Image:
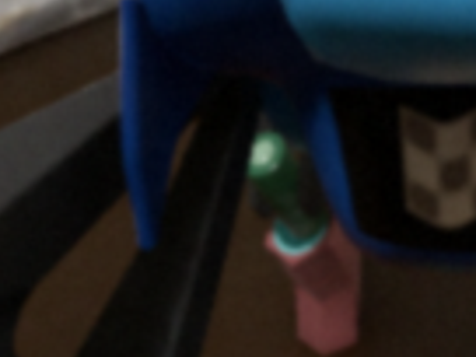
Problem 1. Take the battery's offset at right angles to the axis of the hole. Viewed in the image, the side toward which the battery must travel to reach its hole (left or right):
Left
